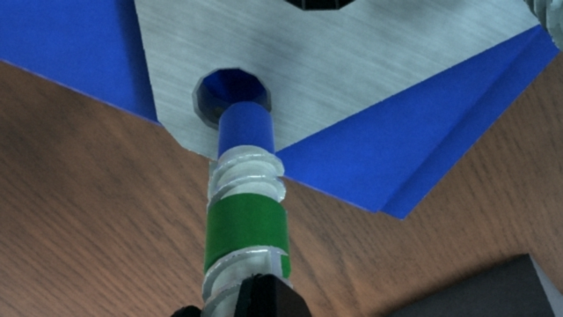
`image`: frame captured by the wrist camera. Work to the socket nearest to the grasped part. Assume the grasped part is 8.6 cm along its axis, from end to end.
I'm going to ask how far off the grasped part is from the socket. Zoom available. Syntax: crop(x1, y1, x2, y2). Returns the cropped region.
crop(80, 0, 390, 310)
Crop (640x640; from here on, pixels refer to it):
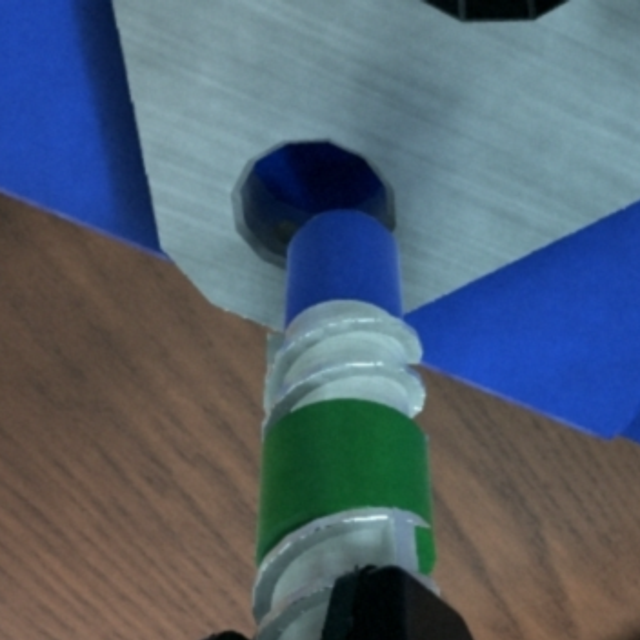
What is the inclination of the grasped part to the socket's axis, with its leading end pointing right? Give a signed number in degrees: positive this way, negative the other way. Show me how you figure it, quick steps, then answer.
Leading end at (343, 243)
50 mm back along its center line: (345, 528)
If it were straight, that would be at (319, 501)
The difference has a component of 29.4 px right
At about 8.91 px/mm, that's 29.4 / 8.91 = 3.3 mm
Its rear end leans asin(3.3 / 50) = 4° that way, so its leading end points left
Answer: -4
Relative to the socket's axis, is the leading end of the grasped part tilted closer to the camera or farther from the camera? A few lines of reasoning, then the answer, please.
If it were straight, the grasped part would be seen about 35° from end-on
It's seen about 40° from end-on
Its rear end leans 40 - 35 = 5° farther from the camera, so its leading end points closer to the camera
Answer: Closer
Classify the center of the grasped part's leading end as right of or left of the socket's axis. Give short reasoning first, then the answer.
Leading end at (343, 243), socket at (314, 210)
Gap along the axis ≈ 2.8 mm
Pushed straight in, it lands at (344, 232)
Its miss has a component of 32.6 px right
Scale that way ≈ 6.98 px/mm
Offset = 32.6 / 6.98 = 4.7 mm
Answer: Right
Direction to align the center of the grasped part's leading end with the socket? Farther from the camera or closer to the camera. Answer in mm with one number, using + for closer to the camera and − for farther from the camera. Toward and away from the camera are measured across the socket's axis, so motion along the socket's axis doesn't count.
3.1
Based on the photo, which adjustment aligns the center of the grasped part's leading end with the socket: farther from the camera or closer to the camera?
Closer
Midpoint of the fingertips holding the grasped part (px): (323, 631)
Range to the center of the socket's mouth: 17.6 cm
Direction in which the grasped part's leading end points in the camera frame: [-0.05, -0.70, 0.72]
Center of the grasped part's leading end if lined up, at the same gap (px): (312, 221)
